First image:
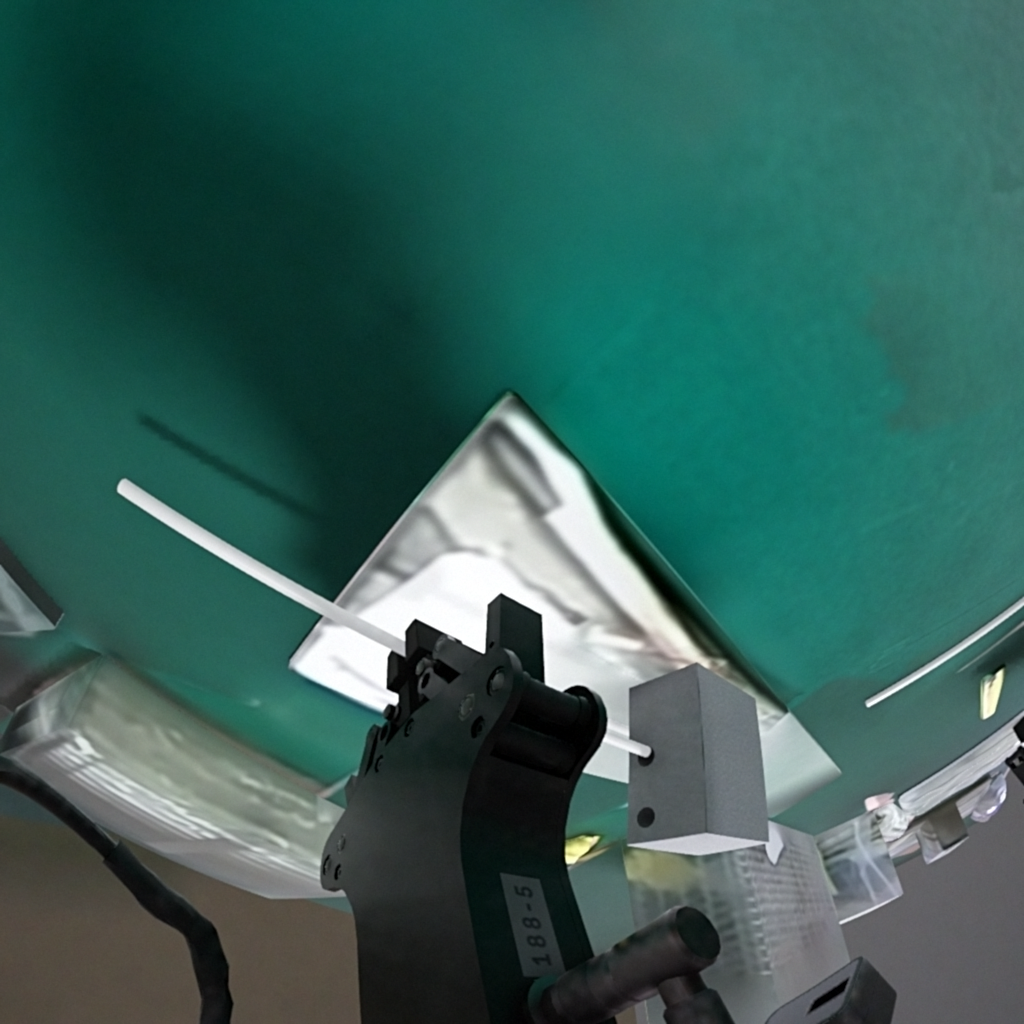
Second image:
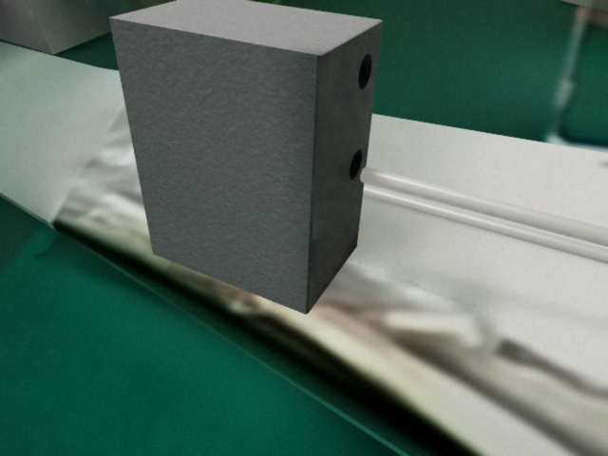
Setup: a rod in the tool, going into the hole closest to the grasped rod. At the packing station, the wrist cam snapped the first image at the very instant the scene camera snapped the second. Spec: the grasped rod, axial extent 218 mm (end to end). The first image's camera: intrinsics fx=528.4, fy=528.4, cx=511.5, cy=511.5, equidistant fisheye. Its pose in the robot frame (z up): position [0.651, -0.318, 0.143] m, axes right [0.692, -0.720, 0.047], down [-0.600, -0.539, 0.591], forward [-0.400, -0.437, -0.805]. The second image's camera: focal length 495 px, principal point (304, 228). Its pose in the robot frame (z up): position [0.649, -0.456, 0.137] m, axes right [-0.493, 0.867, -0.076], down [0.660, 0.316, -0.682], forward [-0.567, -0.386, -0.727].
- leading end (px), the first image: (647, 752)
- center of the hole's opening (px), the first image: (646, 756)
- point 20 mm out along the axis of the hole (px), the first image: (617, 745)
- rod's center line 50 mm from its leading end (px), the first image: (559, 717)
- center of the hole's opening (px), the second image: (355, 164)
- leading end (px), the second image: (361, 173)
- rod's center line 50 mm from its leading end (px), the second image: (544, 221)
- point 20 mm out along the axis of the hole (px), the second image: (421, 181)
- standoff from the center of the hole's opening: 3.2 mm
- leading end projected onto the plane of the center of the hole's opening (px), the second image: (351, 171)
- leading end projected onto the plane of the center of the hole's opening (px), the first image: (651, 753)
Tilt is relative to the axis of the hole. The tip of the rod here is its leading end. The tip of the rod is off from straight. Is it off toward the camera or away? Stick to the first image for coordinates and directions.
toward
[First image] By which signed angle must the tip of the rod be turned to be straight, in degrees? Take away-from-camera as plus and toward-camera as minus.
+5°
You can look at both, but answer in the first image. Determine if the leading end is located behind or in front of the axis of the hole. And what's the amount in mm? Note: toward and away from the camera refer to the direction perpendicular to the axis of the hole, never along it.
in front, 2.4 mm
